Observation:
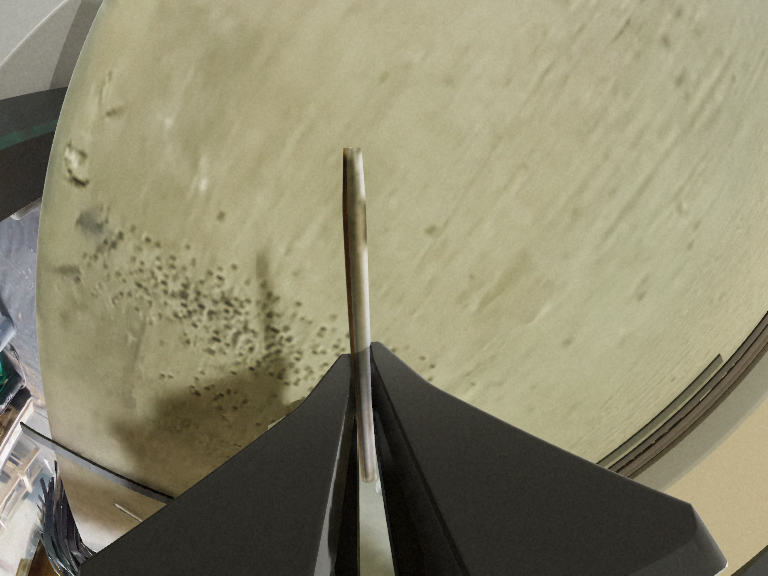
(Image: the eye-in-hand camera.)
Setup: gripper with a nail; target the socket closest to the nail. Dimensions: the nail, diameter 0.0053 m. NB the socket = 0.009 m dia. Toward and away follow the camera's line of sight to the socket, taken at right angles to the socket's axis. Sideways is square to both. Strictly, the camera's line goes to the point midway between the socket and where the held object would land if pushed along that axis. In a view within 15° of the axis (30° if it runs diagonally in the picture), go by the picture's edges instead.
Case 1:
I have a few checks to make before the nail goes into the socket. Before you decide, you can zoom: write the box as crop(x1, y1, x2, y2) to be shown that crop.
crop(290, 410, 430, 550)
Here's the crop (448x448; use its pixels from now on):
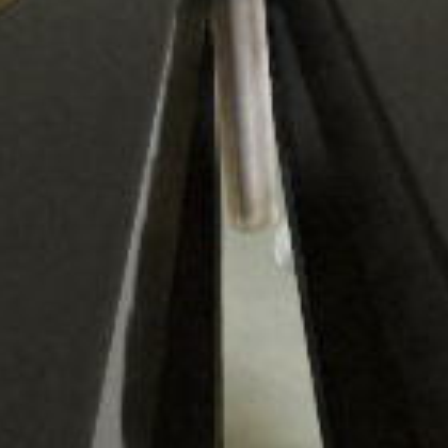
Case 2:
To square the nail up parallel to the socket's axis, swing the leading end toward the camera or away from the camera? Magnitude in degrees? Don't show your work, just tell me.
away, 2 degrees
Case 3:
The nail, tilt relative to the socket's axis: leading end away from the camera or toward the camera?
toward
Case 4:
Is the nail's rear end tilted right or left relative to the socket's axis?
right
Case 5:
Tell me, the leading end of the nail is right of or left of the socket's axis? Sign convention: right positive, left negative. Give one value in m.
-0.004
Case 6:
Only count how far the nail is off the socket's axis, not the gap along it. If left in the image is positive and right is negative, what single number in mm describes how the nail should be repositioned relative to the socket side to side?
-4 mm
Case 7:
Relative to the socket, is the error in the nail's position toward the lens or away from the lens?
Toward the lens
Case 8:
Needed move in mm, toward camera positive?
-2 mm
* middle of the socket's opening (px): [314, 242]
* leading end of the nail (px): [251, 218]
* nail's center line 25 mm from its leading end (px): [240, 50]
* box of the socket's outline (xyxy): [274, 207, 355, 279]
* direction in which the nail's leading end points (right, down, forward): [0.01, 0.91, 0.41]
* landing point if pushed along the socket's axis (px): [285, 273]
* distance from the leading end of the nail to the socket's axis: 0.005 m
